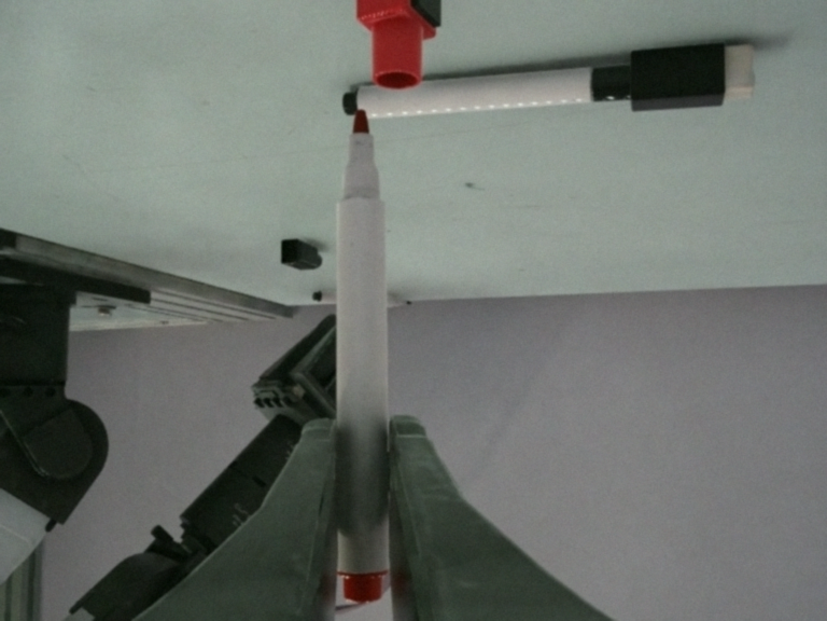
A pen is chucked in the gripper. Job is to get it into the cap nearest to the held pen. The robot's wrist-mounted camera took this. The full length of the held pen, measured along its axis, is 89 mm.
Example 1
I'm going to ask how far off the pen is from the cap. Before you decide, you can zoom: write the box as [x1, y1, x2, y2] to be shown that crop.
[220, 20, 450, 250]
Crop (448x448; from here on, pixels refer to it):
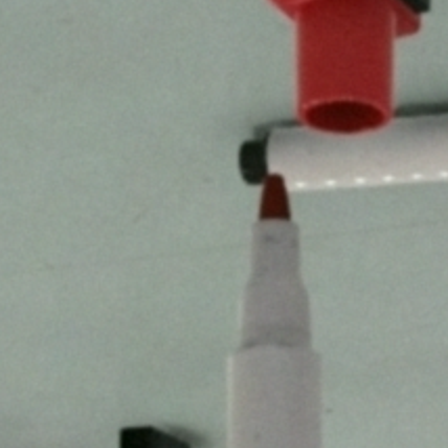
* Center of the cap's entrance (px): [344, 116]
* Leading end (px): [274, 175]
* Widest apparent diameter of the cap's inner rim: 78 px
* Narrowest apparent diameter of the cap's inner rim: 31 px
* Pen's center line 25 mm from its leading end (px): [276, 427]
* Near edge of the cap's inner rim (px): [345, 100]
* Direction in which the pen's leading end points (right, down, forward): [-0.01, -0.99, 0.14]
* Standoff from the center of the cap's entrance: 4 mm
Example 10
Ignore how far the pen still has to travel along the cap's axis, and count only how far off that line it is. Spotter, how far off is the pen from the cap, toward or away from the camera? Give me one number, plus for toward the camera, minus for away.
-6 mm
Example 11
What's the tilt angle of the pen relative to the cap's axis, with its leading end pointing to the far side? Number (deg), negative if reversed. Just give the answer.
1
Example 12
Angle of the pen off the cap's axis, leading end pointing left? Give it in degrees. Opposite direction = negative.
1
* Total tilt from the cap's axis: 1°
